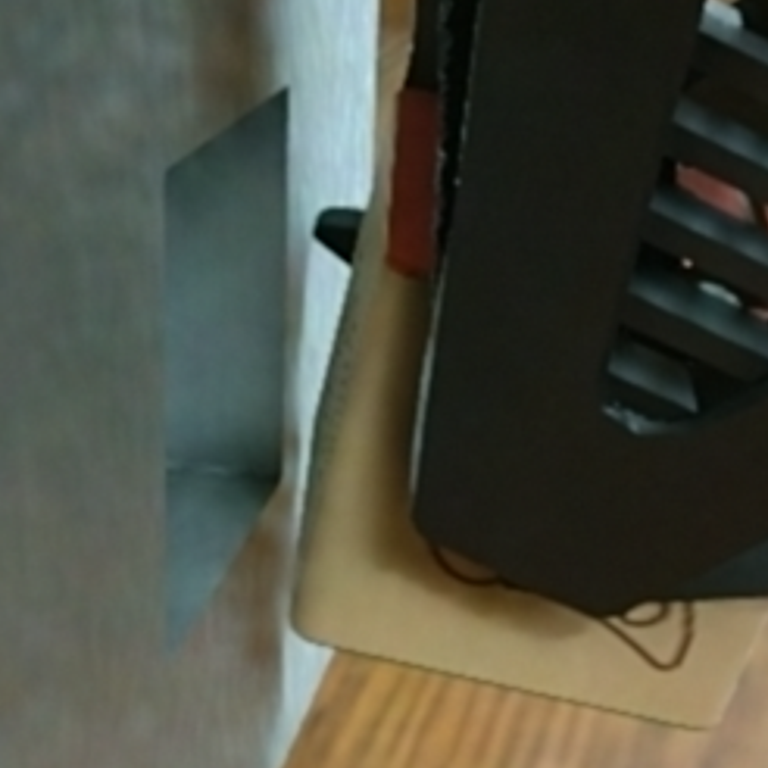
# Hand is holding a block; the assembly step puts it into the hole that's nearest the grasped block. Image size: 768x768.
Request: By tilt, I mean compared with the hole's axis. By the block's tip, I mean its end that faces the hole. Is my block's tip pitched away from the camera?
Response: No.
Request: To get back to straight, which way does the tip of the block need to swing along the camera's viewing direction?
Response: Away from the camera
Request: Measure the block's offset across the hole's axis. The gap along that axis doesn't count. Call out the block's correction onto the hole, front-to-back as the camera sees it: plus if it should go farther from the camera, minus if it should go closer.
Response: -6.6 mm
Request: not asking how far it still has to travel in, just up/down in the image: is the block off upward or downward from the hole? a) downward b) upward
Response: b
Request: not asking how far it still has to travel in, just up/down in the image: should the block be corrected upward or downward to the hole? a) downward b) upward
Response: a
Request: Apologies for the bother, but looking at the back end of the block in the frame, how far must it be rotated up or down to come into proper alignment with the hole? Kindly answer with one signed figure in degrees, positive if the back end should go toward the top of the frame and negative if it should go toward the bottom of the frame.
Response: +7°
